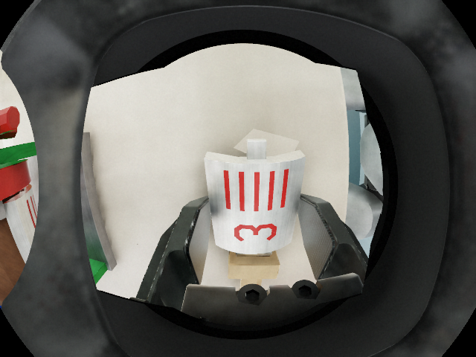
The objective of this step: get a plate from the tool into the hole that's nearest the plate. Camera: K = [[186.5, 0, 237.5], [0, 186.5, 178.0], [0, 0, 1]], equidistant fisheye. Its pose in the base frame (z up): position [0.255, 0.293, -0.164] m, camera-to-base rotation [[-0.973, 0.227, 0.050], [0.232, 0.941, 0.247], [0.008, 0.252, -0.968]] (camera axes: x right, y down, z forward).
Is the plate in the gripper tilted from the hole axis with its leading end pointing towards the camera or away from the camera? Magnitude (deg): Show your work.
If it were straight, the plate would be seen about 52° from end-on
It's seen about 39° from end-on
Its rear end leans 52 - 39 = 13° towards the camera, so its leading end points away from the camera
Answer: 13° away
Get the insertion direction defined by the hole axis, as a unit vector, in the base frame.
[0.27, 0.96, 0.00]
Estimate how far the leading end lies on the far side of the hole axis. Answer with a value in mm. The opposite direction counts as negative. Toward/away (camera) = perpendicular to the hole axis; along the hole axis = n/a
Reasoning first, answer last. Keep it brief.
Leading end at (253, 254), hole at (253, 254)
Gap along the axis ≈ 1.6 mm
Pushed straight in, it lands at (253, 256)
Its miss has a component of 1.8 px towards the camera
Scale that way ≈ 0.88 px/mm
Offset = 1.8 / 0.88 = 2.0 mm
Answer: -2.0
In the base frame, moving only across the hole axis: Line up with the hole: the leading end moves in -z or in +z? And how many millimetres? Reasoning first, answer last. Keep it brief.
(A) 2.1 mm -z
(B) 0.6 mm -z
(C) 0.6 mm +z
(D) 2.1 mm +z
Move right ≈ -0.2 mm, along [-0.95, 0.27, 0.14]
Move away from the camera ≈ 2.1 mm, along [-0.14, 0.04, -0.99]
z: -0.2 × 0.14 + 2.1 × -0.99 = -2.1 mm
Answer: A
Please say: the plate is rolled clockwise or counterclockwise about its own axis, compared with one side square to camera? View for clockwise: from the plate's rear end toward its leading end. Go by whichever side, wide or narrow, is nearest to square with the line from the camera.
Counterclockwise
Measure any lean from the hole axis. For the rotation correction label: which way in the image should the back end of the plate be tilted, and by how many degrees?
Right, 2°
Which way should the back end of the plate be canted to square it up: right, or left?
It should be canted right.
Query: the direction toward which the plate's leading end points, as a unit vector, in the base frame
[0.20, 0.95, -0.22]
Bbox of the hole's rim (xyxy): [235, 252, 271, 256]
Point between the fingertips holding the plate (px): (254, 198)
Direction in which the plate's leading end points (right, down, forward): [0.03, 0.89, 0.46]
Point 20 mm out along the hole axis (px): (256, 230)
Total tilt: 14°
